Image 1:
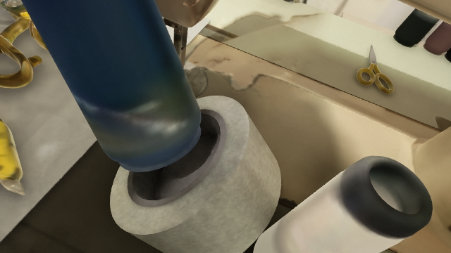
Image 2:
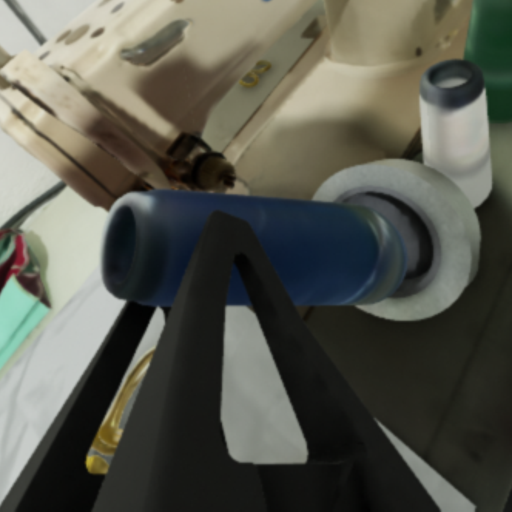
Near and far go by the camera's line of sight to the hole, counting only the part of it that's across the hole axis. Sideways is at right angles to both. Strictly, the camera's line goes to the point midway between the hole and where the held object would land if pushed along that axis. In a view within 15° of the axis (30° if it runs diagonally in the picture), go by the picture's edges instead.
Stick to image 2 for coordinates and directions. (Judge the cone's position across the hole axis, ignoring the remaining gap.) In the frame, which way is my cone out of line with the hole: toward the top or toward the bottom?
bottom
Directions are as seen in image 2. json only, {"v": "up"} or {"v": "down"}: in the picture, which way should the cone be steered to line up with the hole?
{"v": "up"}
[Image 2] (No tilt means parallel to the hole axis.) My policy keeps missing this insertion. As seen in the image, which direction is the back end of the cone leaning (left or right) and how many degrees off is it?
Left, 10 degrees
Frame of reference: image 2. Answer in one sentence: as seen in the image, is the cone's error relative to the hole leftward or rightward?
Its error is leftward.
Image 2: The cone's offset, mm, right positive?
-4 mm
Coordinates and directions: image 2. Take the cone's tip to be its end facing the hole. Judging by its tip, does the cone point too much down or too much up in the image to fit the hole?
down
